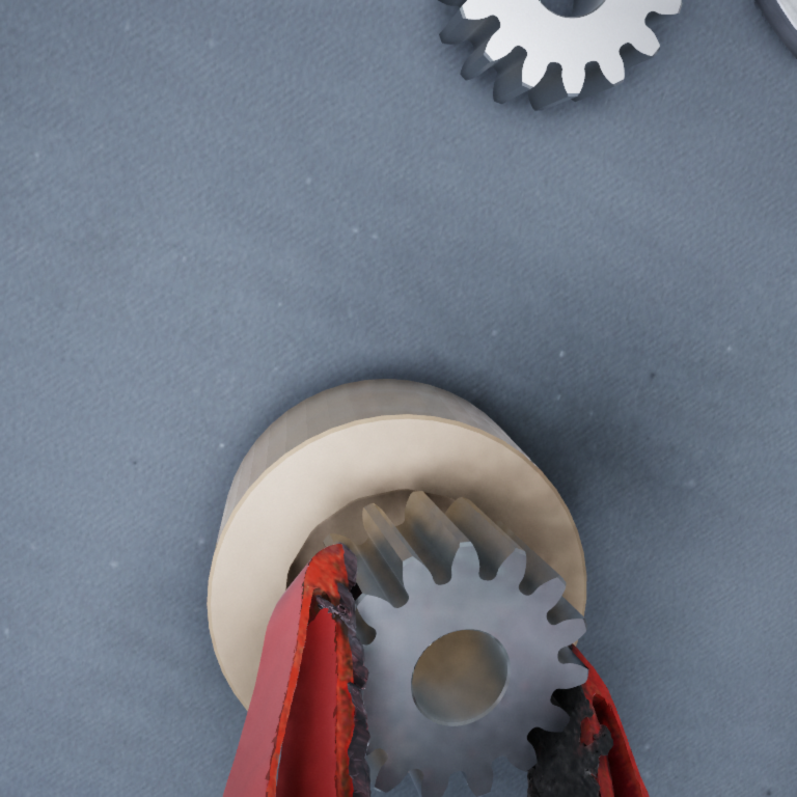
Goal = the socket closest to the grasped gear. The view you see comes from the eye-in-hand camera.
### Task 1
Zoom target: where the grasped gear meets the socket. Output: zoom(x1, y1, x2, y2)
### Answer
zoom(120, 280, 600, 760)
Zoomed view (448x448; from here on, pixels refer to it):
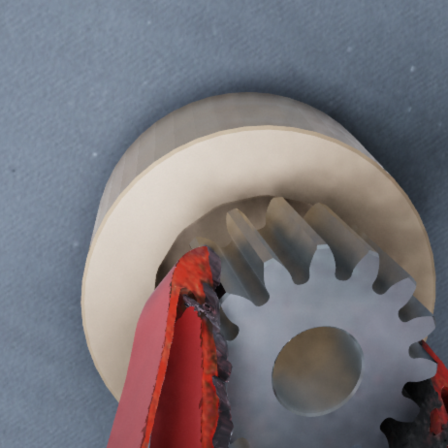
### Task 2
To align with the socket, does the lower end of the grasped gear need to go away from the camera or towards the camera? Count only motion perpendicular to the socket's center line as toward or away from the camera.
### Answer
away
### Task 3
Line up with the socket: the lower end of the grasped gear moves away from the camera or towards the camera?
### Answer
away
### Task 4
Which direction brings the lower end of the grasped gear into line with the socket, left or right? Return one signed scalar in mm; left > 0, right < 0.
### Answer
2.0
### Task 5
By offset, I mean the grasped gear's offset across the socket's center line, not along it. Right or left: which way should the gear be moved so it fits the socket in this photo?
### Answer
left
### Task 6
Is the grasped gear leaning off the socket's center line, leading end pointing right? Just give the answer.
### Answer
no
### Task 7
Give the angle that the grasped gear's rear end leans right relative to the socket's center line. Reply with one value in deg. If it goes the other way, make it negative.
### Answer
8
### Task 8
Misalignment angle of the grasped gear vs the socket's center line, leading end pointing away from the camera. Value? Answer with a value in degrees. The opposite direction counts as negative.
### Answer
-3
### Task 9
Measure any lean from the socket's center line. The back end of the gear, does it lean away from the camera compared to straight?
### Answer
Yes
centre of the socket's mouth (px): [262, 300]
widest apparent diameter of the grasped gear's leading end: 227 px
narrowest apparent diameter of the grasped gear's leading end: 199 px
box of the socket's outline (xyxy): [153, 195, 369, 400]
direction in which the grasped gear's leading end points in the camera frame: [-0.26, -0.21, 0.94]
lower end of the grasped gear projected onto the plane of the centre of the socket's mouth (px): [268, 284]
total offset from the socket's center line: 3.6 mm
